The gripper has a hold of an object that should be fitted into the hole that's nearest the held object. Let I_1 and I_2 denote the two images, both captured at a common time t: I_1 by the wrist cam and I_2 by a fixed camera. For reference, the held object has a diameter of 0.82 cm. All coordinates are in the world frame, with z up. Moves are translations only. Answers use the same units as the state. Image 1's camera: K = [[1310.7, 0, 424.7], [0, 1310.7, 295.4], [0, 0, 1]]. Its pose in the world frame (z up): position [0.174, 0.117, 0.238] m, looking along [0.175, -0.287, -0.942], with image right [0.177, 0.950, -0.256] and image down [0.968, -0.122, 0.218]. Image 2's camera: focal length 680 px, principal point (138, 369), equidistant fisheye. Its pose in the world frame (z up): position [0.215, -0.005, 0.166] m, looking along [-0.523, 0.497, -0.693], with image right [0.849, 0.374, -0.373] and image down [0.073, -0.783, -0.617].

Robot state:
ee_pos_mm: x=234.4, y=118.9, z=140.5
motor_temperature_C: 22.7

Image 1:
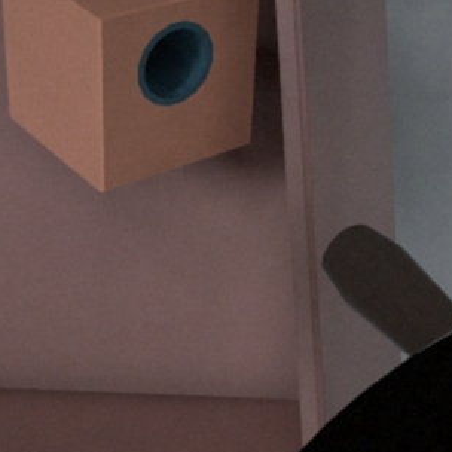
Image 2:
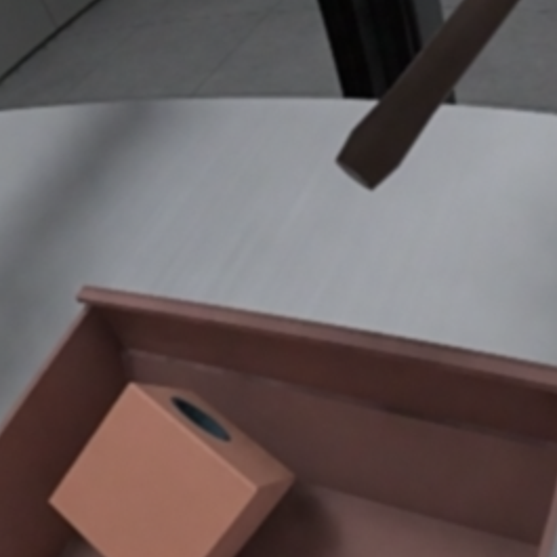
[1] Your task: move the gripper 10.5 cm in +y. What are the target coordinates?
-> x=234.4, y=223.9, z=140.5
